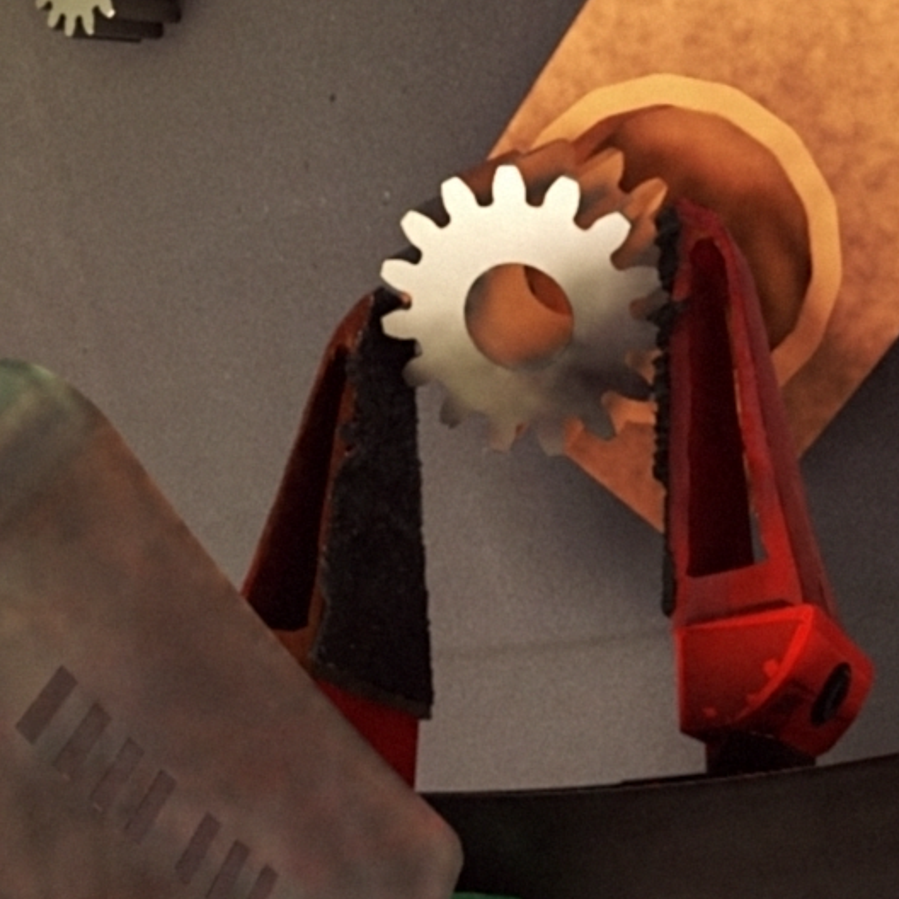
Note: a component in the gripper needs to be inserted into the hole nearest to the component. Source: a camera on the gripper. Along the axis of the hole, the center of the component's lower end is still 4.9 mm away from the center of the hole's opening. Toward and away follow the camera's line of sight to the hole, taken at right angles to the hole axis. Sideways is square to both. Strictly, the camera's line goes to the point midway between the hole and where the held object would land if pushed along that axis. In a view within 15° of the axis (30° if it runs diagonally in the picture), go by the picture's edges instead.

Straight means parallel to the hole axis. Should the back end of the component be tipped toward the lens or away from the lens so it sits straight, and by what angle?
Away from the lens, 2.4°
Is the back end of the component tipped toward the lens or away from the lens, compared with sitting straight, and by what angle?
Toward the lens, 2.4°
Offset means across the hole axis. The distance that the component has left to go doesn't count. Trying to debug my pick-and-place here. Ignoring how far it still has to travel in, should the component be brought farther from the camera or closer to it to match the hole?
Closer
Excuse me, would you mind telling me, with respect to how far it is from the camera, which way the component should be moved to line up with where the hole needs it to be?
Nearer the camera
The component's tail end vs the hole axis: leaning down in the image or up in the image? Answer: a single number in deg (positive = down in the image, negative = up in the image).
+8.4
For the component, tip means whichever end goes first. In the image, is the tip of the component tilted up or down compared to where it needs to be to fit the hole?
up
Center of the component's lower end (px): (569, 270)
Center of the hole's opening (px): (663, 254)
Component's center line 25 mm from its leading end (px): (518, 317)
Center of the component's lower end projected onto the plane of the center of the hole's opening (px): (581, 265)
